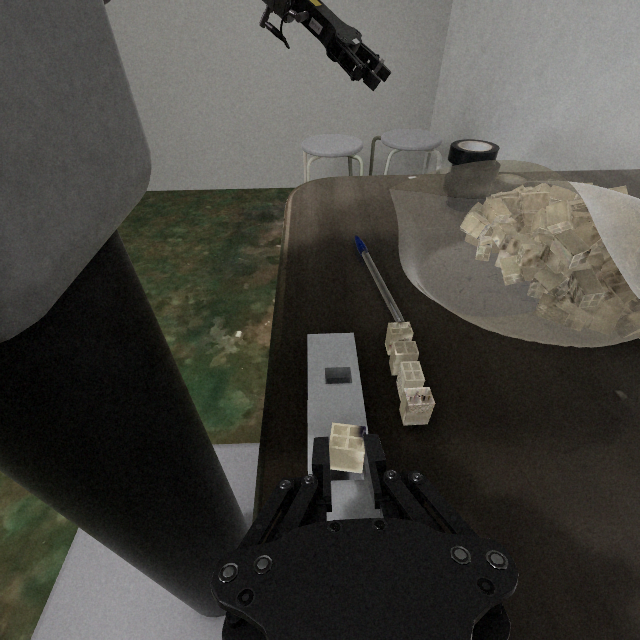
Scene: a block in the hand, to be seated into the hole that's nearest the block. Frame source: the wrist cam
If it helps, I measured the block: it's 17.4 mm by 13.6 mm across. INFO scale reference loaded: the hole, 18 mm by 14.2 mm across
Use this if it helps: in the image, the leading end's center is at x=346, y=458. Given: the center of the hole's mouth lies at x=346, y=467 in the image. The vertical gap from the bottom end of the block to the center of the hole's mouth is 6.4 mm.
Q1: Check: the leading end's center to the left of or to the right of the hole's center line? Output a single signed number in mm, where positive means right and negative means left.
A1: 0
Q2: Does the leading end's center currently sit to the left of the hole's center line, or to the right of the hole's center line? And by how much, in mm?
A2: 0 mm
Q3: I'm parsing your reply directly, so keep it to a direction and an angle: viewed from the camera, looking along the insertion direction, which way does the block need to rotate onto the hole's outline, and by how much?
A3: counterclockwise 10.2°
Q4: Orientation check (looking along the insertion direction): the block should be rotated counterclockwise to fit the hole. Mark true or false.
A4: True
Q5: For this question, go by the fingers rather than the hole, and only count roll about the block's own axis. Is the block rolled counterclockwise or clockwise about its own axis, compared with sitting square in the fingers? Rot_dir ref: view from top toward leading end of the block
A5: Clockwise
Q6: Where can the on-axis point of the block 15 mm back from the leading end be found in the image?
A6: x=347, y=445
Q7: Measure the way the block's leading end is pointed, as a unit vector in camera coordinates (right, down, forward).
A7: [0.03, 0.73, 0.69]
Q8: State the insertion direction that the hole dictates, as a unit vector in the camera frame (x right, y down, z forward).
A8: [0.01, 0.74, 0.67]
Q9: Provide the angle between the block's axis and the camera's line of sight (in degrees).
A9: 25.1°
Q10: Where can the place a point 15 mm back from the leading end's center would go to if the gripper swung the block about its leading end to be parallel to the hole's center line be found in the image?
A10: x=347, y=445
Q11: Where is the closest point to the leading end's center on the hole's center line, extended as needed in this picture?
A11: x=346, y=461
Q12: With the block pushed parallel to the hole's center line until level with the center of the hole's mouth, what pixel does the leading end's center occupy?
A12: x=346, y=464
